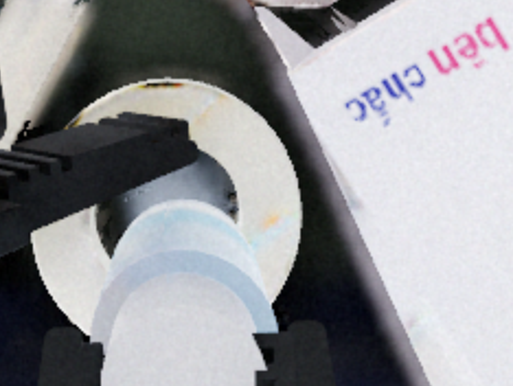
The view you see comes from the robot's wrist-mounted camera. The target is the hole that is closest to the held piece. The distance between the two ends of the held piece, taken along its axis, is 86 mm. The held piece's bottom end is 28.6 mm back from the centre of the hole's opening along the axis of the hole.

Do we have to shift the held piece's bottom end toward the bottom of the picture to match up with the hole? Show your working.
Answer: Leading end at (184, 266), hole at (165, 220)
Gap along the axis ≈ 28.6 mm
Pushed straight in, it lands at (183, 244)
Its miss has a component of 23.8 px toward the bottom of the picture
Scale that way ≈ 5.7 px/mm
Offset = 23.8 / 5.7 = 4.2 mm
=> no
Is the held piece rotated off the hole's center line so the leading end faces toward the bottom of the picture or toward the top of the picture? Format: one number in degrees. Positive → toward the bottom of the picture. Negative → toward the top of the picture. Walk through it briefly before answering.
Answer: Leading end at (184, 266)
50 mm back along its center line: (184, 323)
If it were straight, that would be at (188, 321)
The difference has a component of 1.5 px toward the bottom of the picture
At about 8.07 px/mm, that's 1.5 / 8.07 = 0.2 mm
Its tail end leans asin(0.2 / 50) = 0° that way
=> 0
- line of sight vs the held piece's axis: 8°
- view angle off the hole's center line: 6°
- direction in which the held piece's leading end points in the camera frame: [-0.02, -0.14, 0.99]
